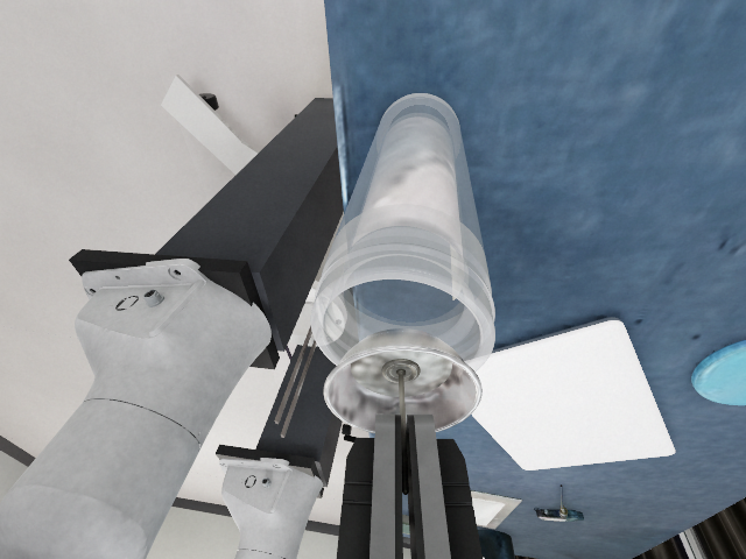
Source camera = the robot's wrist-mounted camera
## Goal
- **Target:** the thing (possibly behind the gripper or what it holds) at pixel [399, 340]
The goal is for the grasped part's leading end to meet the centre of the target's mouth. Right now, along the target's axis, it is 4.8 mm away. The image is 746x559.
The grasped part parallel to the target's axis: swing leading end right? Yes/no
yes
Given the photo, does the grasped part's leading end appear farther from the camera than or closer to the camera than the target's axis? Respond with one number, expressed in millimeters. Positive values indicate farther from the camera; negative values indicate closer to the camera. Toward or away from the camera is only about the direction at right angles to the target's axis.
3.5
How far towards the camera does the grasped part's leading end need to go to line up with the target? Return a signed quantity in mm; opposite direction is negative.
3.5
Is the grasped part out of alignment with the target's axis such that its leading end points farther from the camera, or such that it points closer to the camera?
farther
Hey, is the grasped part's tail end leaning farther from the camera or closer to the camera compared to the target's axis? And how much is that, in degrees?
1.9 degrees closer
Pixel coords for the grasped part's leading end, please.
(400, 358)
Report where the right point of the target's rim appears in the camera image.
(480, 351)
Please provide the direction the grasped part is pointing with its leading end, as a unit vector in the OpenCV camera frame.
[0.03, -0.64, 0.77]
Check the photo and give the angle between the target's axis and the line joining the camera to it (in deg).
50.8
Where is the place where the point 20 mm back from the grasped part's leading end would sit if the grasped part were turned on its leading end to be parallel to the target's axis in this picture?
(394, 414)
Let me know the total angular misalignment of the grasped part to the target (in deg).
7.2
